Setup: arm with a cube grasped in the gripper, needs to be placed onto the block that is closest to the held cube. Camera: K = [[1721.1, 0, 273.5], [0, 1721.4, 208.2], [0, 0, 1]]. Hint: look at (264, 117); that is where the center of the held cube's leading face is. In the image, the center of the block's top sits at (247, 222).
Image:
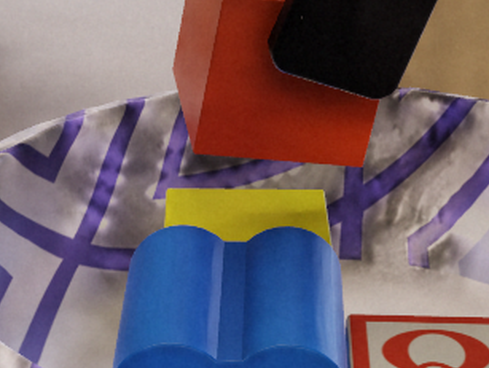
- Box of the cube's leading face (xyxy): [171, 69, 362, 168]
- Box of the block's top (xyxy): [161, 186, 335, 261]
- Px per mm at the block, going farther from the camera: 2.5
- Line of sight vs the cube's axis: 62°
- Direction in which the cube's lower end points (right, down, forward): [-0.19, 0.84, 0.51]
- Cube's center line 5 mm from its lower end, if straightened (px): (265, 90)
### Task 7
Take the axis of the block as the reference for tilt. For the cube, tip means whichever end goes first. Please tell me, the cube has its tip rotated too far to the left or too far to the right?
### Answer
Too far to the left.
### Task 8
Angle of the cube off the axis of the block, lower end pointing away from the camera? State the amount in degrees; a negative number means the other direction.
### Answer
6
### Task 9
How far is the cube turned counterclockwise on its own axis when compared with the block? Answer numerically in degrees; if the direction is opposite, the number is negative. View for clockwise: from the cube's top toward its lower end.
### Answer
8
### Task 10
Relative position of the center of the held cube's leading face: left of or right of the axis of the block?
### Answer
Right
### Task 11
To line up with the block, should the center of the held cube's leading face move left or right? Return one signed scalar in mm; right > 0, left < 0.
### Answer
-2.7
